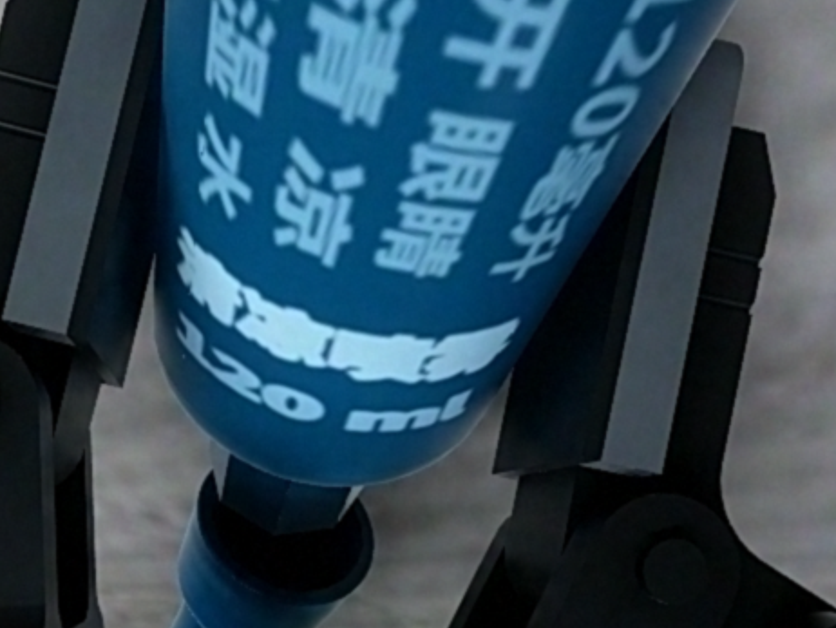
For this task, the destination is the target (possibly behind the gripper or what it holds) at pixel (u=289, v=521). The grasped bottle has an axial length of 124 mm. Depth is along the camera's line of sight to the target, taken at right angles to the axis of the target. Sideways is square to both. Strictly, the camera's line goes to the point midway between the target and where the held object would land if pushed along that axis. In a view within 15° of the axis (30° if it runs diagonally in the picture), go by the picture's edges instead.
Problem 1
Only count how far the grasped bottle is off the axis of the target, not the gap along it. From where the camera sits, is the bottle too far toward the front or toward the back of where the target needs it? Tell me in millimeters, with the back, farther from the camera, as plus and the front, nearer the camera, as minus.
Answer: +0.9 mm
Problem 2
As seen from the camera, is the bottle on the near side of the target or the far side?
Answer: far
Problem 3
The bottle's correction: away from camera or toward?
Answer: Toward the camera.
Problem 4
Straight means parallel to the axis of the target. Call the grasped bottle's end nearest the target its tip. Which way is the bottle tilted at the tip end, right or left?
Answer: Right
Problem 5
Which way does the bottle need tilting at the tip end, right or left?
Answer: Left
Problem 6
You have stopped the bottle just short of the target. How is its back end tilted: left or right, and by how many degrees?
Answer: Left, 7°
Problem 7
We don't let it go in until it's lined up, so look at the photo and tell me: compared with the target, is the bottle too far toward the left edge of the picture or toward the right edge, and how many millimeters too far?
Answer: Toward the left edge, 4.2 mm
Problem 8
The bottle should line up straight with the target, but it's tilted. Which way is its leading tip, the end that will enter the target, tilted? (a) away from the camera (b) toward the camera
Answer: a
